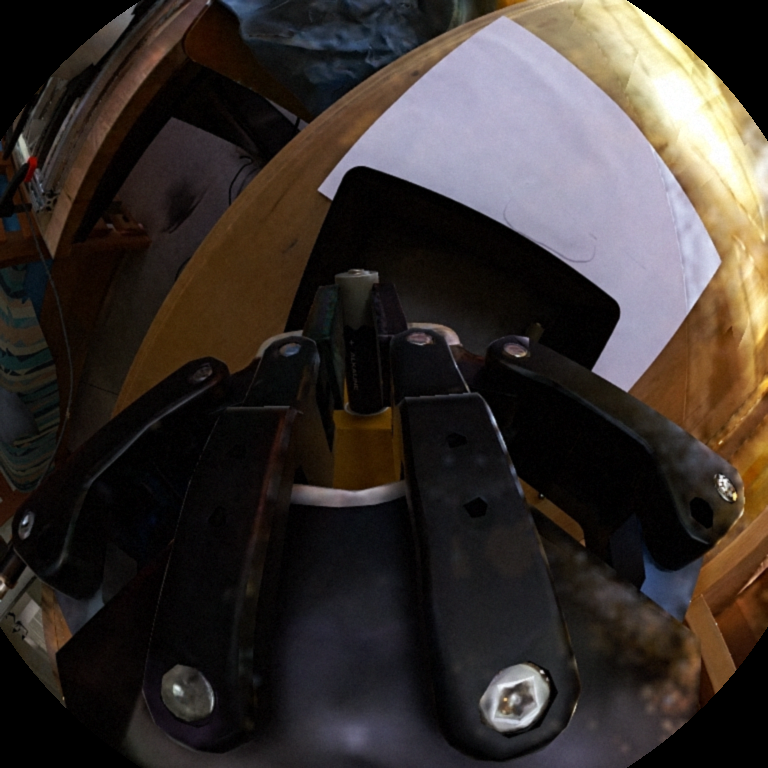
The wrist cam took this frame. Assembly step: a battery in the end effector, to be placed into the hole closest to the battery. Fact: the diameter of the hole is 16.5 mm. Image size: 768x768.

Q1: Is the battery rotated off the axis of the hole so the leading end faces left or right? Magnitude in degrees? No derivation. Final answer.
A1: right, 0.4°

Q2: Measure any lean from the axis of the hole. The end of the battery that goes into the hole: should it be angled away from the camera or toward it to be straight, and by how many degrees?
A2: Toward the camera, 4.9°

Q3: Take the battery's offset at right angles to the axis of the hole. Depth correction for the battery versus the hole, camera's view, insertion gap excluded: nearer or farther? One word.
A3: farther

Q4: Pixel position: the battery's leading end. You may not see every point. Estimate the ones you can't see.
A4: (367, 404)

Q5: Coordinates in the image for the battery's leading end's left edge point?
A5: (348, 406)

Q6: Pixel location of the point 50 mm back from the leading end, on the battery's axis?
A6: (356, 270)

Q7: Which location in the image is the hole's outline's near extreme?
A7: (367, 414)

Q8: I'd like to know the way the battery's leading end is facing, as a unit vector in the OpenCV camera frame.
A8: [0.05, 0.89, 0.45]

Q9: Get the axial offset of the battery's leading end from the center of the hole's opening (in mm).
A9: 3 mm

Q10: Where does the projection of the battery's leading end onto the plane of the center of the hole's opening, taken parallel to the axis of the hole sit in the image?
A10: (367, 410)
